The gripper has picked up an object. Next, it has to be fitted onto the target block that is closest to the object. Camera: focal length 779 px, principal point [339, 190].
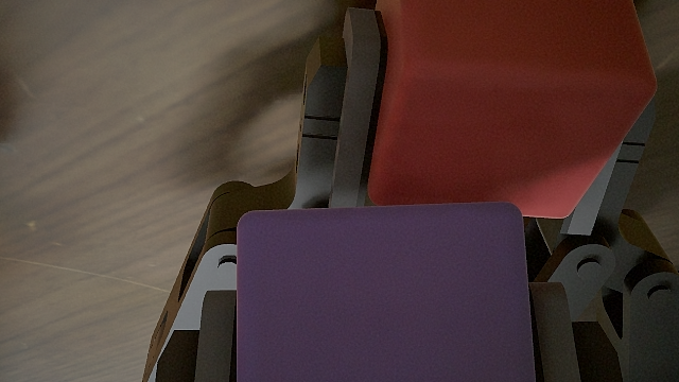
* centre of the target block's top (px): [501, 156]
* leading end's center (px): [379, 226]
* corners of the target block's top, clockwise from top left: [409, 68], [662, 89], [570, 223], [371, 210]
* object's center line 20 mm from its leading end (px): [383, 348]
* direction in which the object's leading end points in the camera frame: [-0.03, -0.98, 0.21]
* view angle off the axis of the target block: 54°
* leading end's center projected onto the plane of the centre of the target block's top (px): [377, 161]
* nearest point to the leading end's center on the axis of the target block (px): [510, 222]

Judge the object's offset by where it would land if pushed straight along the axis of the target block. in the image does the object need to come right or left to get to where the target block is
right

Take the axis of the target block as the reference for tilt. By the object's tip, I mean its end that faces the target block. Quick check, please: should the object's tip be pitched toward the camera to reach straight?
No

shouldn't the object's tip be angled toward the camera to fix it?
no

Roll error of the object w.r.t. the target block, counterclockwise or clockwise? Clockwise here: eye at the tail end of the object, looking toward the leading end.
counterclockwise

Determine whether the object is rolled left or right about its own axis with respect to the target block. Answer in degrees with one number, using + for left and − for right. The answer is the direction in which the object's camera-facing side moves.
+10
